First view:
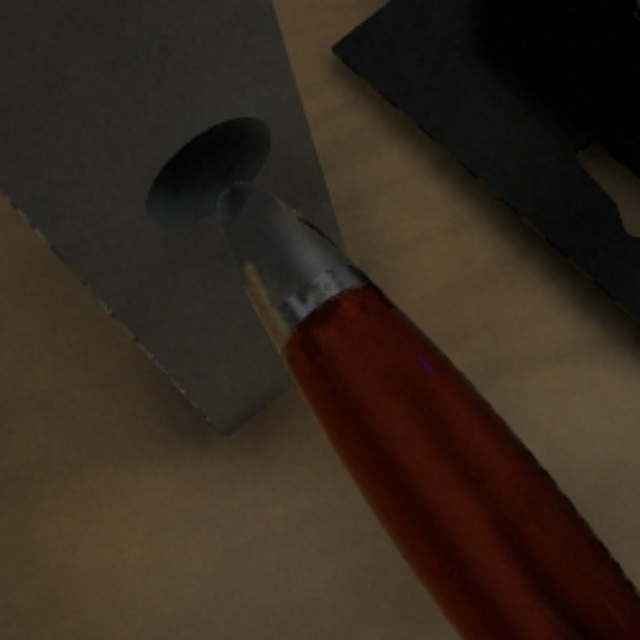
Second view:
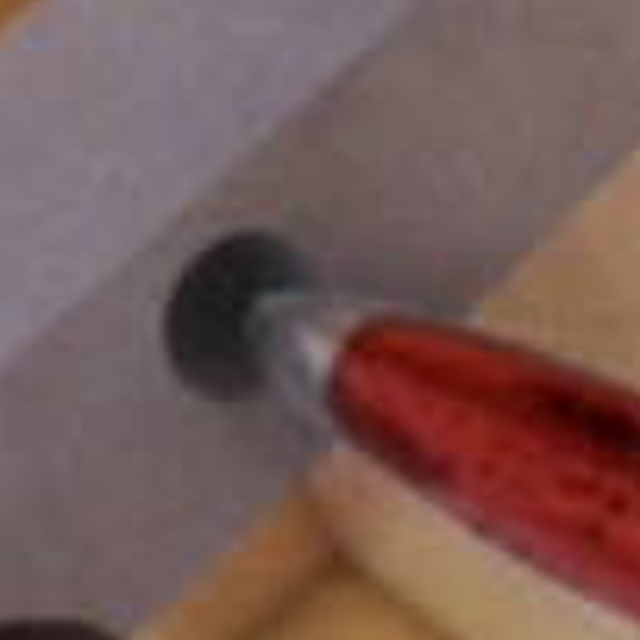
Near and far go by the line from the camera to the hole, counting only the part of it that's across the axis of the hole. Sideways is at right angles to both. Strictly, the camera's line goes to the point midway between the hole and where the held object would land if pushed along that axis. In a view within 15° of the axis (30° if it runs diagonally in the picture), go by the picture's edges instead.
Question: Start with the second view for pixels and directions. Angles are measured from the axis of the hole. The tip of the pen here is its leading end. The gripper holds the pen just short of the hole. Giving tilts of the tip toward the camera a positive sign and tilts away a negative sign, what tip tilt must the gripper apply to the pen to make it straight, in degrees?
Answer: -3.8°
